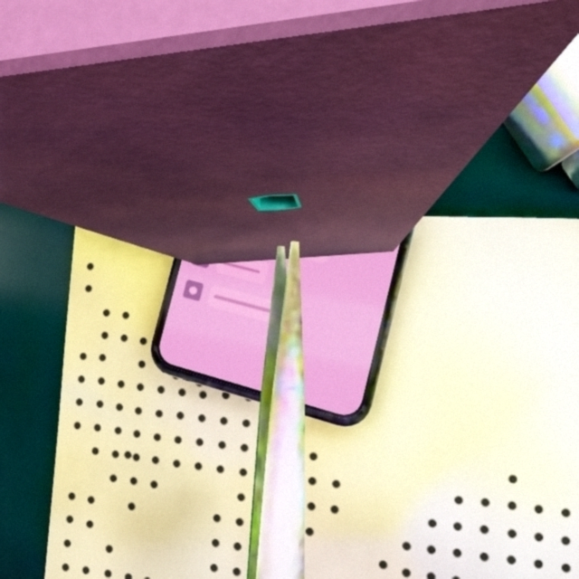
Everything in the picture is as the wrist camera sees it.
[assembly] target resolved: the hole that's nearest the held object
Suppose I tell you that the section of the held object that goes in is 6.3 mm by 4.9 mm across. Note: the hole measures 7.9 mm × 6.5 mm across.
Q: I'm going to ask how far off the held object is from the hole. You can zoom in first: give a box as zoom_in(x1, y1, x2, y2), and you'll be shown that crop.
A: zoom_in(120, 130, 410, 420)
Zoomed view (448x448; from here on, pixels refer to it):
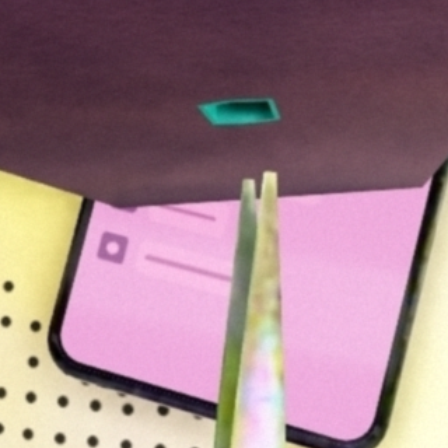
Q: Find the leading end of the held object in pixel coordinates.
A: (259, 175)
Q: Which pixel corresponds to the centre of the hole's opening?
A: (240, 112)
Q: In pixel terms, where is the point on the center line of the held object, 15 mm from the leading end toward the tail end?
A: (254, 305)
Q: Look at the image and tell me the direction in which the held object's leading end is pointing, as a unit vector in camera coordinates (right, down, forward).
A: [0.04, -1.00, 0.07]
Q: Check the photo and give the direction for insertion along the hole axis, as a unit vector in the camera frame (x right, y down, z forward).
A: [-0.05, -1.00, 0.06]
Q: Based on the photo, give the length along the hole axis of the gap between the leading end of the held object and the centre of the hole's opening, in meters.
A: 0.006
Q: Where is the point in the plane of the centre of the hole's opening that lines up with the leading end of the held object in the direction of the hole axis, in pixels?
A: (256, 127)
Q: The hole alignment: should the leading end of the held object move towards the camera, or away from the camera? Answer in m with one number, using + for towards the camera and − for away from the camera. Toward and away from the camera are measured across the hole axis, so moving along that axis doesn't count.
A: 0.007
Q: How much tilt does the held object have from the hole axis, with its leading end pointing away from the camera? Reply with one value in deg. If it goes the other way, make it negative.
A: 0.4
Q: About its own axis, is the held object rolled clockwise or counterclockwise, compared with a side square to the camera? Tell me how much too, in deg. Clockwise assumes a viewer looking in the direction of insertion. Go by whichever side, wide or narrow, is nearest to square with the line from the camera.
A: 26.5° clockwise
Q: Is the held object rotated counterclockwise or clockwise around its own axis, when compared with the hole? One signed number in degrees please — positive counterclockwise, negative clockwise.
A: -34.6
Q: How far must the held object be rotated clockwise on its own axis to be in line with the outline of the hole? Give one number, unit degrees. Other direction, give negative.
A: -34.6
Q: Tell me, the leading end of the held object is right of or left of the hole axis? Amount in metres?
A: 0.002 m right
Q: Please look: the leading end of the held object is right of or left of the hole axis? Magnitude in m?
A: 0.002 m right
